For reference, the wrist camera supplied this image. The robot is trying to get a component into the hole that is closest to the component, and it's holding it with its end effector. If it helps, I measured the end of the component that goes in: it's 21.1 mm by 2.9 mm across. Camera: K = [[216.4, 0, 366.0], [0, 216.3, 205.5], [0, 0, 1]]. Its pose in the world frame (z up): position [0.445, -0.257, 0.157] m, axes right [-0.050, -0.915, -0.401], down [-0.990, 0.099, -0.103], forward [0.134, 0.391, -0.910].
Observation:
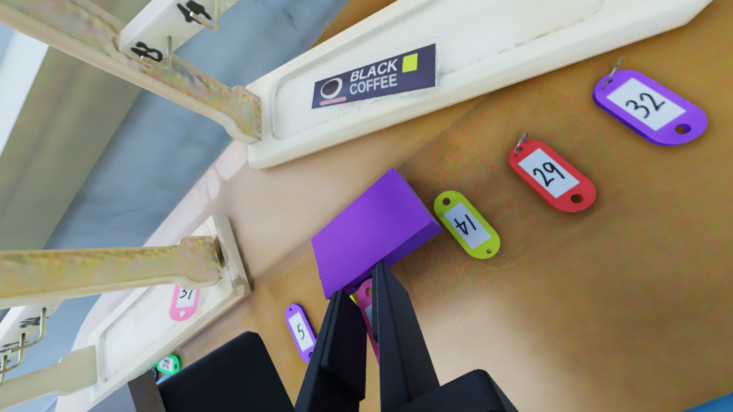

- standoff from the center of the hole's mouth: 1.6 mm
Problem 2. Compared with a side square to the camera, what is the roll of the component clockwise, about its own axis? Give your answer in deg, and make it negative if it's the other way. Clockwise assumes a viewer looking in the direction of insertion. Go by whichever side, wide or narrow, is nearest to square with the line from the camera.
-35
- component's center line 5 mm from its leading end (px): [369, 289]
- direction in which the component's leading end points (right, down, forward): [-0.38, -0.71, 0.60]
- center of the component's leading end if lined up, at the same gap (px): [370, 280]
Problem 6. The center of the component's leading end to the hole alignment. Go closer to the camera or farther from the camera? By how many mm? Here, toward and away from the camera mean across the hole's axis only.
farther, 1.0 mm
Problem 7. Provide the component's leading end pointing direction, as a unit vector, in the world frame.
[0.80, 0.51, -0.32]
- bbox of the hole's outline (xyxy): [352, 266, 385, 288]
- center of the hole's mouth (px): [369, 277]
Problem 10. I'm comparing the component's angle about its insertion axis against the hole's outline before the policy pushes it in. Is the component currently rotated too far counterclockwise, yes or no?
Yes.
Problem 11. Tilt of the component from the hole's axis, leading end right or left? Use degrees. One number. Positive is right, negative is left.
-1
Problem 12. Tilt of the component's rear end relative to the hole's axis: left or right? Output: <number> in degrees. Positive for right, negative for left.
1
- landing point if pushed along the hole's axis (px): [365, 278]
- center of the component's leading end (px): [366, 281]
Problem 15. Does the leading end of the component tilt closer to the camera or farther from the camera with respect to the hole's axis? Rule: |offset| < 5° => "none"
none
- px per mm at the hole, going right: 1.8
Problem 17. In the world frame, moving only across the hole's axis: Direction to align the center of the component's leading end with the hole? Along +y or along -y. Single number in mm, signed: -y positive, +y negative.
1.7
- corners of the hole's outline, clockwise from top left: [352, 287], [381, 266], [385, 267], [357, 288]
